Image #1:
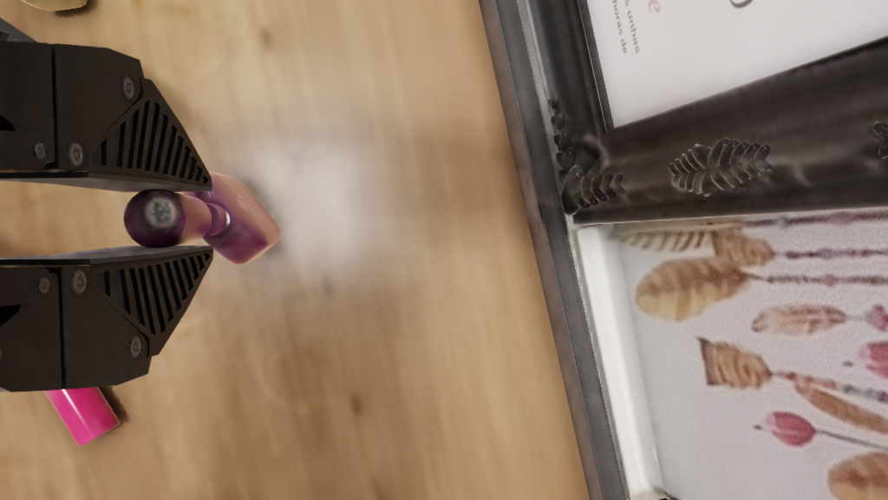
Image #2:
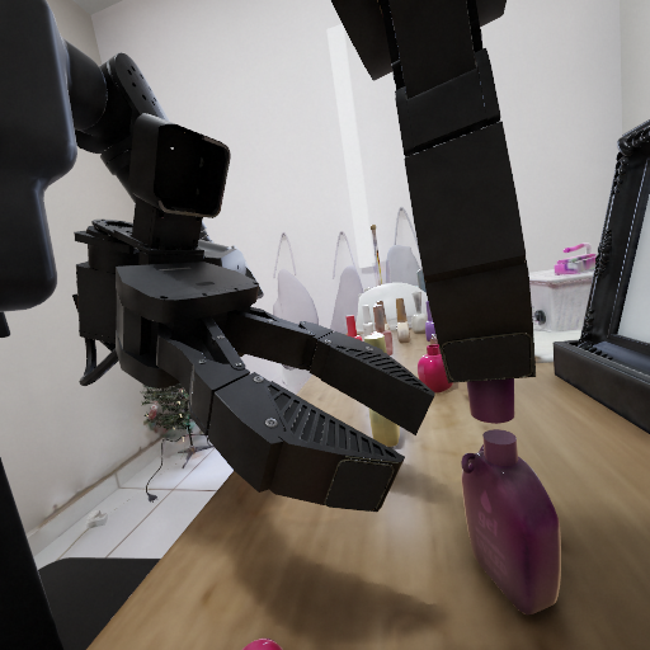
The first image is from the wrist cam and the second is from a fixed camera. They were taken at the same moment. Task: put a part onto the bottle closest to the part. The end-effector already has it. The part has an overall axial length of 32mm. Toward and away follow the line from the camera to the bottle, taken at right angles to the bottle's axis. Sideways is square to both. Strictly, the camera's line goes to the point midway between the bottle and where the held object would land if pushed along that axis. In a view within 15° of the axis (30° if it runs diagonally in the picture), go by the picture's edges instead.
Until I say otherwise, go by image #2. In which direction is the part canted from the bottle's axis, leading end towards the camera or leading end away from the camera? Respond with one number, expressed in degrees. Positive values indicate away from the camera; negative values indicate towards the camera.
-1

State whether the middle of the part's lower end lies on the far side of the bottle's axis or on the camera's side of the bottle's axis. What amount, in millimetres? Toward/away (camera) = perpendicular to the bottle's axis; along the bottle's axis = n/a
Far side, 0.3 mm

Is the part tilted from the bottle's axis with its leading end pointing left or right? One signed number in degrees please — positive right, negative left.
-1

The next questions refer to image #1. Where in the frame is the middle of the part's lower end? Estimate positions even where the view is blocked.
[189, 219]

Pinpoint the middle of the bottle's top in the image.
[203, 219]

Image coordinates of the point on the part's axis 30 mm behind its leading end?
[154, 218]

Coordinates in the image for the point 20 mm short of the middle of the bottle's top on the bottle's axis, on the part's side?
[182, 220]

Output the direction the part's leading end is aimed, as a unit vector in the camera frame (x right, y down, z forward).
[-0.05, -0.04, 1.00]

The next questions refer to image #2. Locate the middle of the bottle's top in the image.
[499, 436]

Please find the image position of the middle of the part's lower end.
[492, 415]

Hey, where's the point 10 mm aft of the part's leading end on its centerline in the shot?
[490, 390]

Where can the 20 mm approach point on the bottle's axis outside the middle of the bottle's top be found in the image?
[495, 387]

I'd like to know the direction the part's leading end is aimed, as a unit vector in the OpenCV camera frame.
[0.14, 0.98, 0.13]

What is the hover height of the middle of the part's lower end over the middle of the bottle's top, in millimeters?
8.6 mm

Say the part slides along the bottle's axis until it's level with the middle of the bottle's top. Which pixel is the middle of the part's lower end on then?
[493, 435]

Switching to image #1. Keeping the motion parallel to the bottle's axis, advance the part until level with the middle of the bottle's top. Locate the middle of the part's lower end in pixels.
[197, 218]

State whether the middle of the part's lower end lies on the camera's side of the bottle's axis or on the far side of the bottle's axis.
Far side

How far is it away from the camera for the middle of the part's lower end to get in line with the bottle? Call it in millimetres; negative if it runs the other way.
-1.9
